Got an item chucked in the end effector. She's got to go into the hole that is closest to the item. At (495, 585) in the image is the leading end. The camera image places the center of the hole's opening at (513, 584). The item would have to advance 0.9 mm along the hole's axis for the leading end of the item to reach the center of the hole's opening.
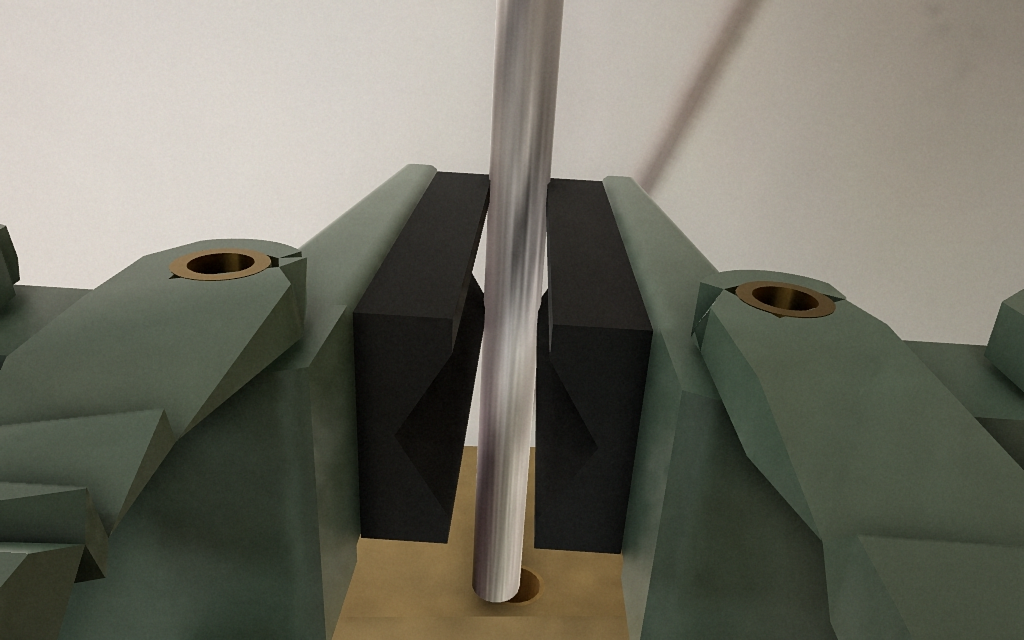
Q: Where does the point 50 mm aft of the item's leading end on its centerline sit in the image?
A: (510, 321)
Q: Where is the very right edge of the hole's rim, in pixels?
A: (540, 585)
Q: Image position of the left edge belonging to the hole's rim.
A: (486, 582)
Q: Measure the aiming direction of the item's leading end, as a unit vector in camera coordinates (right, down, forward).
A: [-0.05, 0.91, 0.40]
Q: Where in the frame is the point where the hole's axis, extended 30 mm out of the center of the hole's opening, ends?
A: (522, 431)
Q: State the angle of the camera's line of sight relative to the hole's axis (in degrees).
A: 51.0°
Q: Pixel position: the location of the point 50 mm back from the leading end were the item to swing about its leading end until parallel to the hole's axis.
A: (510, 311)
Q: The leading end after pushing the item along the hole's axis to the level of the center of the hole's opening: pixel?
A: (495, 590)
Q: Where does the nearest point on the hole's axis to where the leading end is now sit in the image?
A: (513, 580)
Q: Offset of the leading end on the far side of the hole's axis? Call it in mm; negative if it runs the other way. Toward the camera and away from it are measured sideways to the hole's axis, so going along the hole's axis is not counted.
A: -1.8
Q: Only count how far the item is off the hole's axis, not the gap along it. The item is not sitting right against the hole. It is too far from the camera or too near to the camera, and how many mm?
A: Too near to the camera, by 1.8 mm.
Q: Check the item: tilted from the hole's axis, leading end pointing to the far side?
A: Yes
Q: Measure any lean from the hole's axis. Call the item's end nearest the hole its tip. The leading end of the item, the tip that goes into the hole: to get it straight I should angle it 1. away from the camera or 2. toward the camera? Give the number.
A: 2
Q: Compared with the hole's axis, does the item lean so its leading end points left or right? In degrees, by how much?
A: Left, 0.3°
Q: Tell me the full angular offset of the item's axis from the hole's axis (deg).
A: 4.6°
